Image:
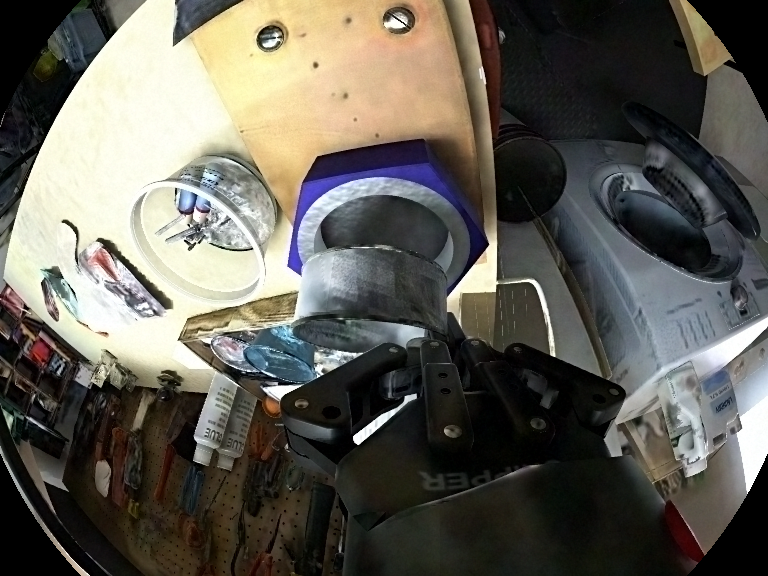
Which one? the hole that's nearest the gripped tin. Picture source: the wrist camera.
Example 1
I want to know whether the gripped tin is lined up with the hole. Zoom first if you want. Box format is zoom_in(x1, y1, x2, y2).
zoom_in(250, 140, 500, 390)
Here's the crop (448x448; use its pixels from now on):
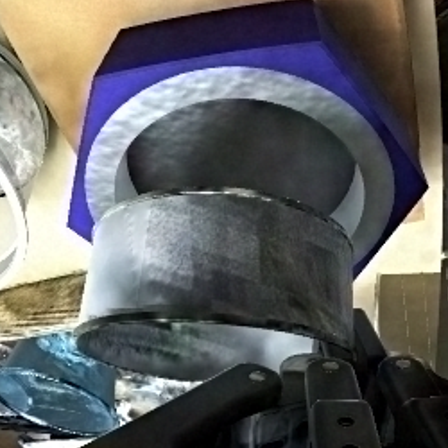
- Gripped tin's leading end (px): (222, 253)
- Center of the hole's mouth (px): (238, 206)
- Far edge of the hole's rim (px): (232, 285)
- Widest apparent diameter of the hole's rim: 250 px
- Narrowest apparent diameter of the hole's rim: 186 px
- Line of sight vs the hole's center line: 42°
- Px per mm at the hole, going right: 2.9
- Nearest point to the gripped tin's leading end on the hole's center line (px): (236, 245)
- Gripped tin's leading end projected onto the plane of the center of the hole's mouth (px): (225, 214)
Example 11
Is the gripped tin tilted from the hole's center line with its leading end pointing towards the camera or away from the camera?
Towards
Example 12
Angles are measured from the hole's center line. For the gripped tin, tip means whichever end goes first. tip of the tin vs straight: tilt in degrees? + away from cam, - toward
-18°
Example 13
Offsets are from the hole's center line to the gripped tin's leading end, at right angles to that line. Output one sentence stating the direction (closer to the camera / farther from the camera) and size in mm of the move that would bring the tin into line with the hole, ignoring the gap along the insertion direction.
Move it 4.0 mm closer to the camera.
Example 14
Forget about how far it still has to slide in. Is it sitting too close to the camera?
No
